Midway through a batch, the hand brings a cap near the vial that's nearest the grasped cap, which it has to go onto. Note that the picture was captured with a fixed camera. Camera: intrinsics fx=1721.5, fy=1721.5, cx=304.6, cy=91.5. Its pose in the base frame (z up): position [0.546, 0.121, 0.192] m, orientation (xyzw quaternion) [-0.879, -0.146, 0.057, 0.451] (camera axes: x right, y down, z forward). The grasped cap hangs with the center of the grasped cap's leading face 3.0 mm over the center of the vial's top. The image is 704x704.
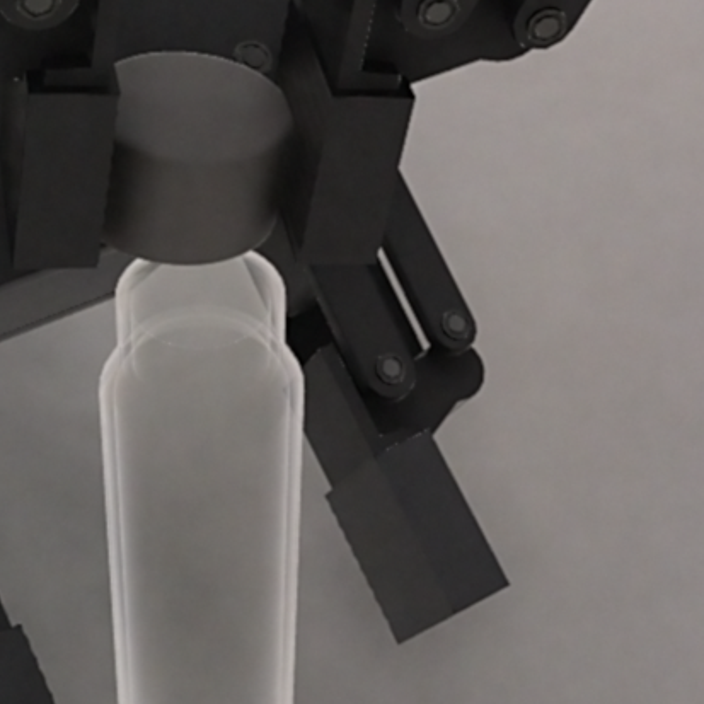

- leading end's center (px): [175, 206]
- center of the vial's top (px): [201, 283]
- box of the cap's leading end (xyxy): [72, 149, 276, 269]
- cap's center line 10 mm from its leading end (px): [186, 121]
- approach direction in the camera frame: [-0.03, 0.81, 0.59]
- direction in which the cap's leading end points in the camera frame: [-0.15, 0.85, 0.51]
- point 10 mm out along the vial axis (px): [200, 202]
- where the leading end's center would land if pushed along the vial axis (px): [175, 229]
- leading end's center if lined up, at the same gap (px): [200, 259]
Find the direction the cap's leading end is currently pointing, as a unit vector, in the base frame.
[-0.09, -0.12, -0.99]
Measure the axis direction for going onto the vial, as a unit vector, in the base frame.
[0.00, 0.00, -1.00]
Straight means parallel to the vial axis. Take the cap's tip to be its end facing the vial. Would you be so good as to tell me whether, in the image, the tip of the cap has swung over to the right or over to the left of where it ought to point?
It has swung 7° over to the left.
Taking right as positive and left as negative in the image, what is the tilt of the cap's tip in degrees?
-7°
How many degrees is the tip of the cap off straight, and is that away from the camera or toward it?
4°, toward the camera
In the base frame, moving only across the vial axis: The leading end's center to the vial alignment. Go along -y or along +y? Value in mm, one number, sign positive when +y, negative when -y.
-7
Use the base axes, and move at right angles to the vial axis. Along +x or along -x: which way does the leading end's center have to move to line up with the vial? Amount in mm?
5 mm +x
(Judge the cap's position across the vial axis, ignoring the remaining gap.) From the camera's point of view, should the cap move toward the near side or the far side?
Toward the near side.
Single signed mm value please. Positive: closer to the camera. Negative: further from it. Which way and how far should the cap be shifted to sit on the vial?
8
